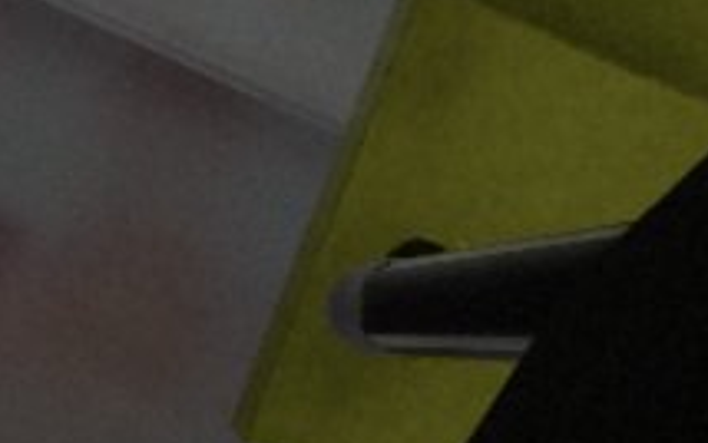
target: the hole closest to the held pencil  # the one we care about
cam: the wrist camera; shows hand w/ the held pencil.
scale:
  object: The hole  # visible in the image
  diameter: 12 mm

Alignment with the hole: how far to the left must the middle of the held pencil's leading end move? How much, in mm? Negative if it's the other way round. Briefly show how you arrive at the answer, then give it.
Leading end at (361, 309), hole at (432, 301)
Gap along the axis ≈ 12.3 mm
Pushed straight in, it lands at (339, 304)
Its miss has a component of 92.7 px to the left
Scale that way ≈ 10.93 px/mm
Offset = 92.7 / 10.93 = 8.5 mm
So: -8.5

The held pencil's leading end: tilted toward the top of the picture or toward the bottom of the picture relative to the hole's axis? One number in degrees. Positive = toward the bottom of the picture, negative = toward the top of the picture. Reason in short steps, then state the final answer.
Leading end at (361, 309)
30 mm back along its center line: (455, 304)
If it were straight, that would be at (431, 324)
The difference has a component of 20.1 px toward the top of the picture
At about 15.14 px/mm, that's 20.1 / 15.14 = 1.3 mm
Its back end leans asin(1.3 / 30) = 2° that way, so its leading end points toward the bottom of the picture
So: 2

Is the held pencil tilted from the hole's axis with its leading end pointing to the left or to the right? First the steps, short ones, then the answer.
Leading end at (361, 309)
30 mm back along its center line: (455, 304)
If it were straight, that would be at (431, 324)
The difference has a component of 24.3 px to the right
At about 14.82 px/mm, that's 24.3 / 14.82 = 1.6 mm
Its back end leans asin(1.6 / 30) = 3° that way, so its leading end points to the left
So: Left
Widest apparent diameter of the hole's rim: 133 px
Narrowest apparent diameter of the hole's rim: 128 px
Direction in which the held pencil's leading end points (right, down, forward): [-0.33, 0.10, 0.94]
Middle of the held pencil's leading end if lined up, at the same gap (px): (461, 305)
